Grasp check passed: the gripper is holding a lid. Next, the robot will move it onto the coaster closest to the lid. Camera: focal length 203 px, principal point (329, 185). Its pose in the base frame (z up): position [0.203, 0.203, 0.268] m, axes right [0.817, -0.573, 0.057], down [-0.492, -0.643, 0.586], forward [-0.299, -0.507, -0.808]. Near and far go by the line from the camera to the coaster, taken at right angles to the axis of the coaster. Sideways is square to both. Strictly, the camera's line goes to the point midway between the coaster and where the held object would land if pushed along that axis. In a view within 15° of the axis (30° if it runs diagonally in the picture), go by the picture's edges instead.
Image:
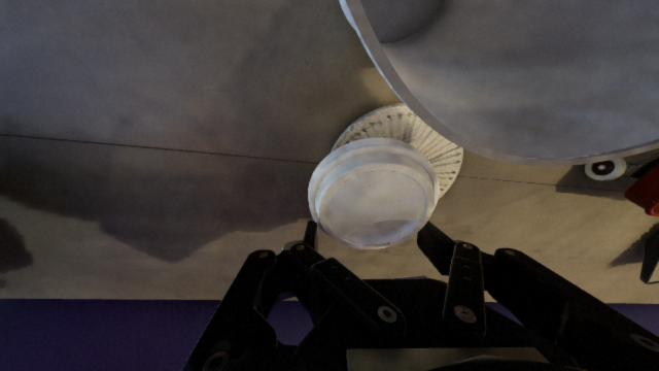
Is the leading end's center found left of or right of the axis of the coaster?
left

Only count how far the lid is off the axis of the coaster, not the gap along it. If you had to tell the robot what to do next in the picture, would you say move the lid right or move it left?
I'd say move it right.

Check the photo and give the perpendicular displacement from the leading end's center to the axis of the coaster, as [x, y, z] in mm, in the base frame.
[21.3, -6.2, 0.0]

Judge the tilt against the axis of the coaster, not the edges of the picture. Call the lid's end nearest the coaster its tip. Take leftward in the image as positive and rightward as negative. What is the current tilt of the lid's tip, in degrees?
-3°

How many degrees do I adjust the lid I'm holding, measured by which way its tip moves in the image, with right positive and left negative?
-3°

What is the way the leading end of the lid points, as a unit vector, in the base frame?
[0.04, -0.04, -1.00]

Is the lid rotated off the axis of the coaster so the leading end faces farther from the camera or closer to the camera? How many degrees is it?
farther, 2°

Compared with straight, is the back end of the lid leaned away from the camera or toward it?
Toward the camera

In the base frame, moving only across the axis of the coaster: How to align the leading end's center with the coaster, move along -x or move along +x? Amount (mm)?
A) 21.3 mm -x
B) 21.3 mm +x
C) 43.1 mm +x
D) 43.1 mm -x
B

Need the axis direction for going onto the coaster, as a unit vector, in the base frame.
[0.00, 0.00, -1.00]

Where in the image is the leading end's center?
(370, 196)

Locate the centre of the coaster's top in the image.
(393, 175)

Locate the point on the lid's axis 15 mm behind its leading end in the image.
(373, 210)

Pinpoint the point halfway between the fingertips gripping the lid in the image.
(364, 226)

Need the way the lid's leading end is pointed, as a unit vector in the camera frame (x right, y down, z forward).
[0.00, -0.58, 0.82]

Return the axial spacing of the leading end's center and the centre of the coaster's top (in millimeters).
15.7 mm

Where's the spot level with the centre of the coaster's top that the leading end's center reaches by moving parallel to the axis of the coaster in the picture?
(365, 184)
